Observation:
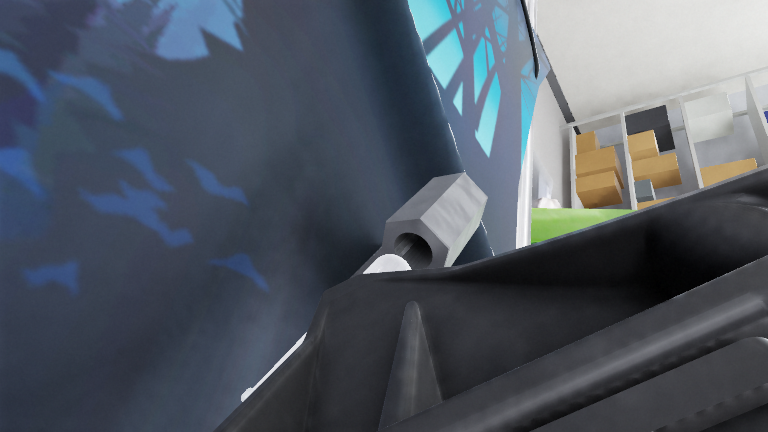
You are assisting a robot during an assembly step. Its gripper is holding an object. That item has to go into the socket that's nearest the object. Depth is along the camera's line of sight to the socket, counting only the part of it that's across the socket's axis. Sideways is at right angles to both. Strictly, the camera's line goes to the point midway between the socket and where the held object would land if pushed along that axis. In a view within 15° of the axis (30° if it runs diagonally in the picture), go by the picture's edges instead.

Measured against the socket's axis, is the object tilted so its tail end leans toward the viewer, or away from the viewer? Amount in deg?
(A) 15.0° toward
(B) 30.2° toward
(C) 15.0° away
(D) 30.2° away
C
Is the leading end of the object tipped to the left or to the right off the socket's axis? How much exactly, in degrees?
right, 0.6°
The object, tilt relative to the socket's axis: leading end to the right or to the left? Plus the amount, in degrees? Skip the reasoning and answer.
right, 0.6°
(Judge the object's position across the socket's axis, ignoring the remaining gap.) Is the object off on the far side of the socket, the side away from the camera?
No
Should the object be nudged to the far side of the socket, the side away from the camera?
Yes
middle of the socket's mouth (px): (412,251)
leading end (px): (402,263)
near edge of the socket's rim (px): (423,238)
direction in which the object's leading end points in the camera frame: [0.59, -0.57, 0.58]
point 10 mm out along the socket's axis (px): (398,268)
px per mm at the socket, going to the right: 3.3
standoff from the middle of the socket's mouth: 8.5 mm
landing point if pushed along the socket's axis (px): (414,249)
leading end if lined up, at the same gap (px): (400,265)
